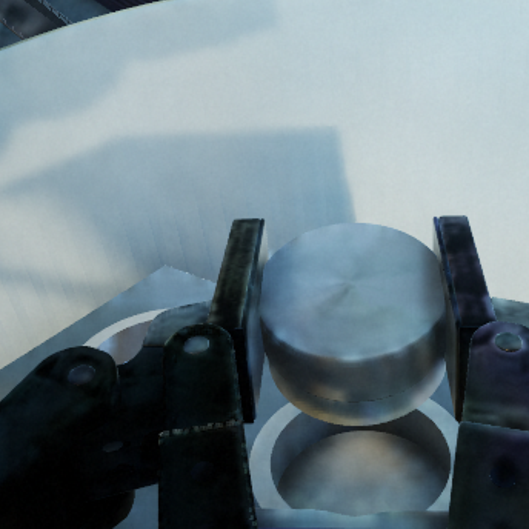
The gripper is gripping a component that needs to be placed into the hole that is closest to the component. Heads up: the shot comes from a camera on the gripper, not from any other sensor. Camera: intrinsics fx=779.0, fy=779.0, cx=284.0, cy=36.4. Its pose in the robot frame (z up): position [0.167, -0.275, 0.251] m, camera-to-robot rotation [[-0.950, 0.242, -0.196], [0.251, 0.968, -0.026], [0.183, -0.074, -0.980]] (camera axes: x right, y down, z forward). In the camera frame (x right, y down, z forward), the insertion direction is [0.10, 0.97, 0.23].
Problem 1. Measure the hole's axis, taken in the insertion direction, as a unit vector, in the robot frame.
[0.10, 0.96, -0.28]
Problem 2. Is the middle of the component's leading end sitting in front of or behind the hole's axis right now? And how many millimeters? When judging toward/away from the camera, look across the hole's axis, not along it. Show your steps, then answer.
Leading end at (356, 347), hole at (359, 455)
Gap along the axis ≈ 31.5 mm
Pushed straight in, it lands at (367, 473)
Its miss has a component of 18.0 px toward the viewer
Scale that way ≈ 3.43 px/mm
Offset = 18.0 / 3.43 = 5.2 mm
=> in front, 5.2 mm
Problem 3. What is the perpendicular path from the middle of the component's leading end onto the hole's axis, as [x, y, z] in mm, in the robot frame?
[0.0, -1.5, -5.2]
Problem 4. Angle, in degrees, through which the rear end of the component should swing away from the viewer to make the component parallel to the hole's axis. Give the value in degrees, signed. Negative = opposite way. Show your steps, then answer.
Leading end at (356, 347)
10 mm back along its center line: (353, 312)
If it were straight, that would be at (353, 305)
The difference has a component of 5.3 px toward the viewer
At about 2.77 px/mm, that's 5.3 / 2.77 = 1.9 mm
Its rear end leans asin(1.9 / 10) = 11° that way, so its leading end points away from the viewer
=> +11
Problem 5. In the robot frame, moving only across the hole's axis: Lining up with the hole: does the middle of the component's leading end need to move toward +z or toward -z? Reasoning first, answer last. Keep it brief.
Move to the right ≈ -1.5 mm, along [-0.96, 0.17, 0.24]
Move away from the viewer ≈ 5.2 mm, along [-0.28, -0.24, -0.93]
z: -1.5 × 0.24 + 5.2 × -0.93 = -5.2 mm
=> -z
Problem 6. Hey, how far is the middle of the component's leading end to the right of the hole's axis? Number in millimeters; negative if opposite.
+1.5
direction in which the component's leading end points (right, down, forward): [0.11, 0.90, 0.41]
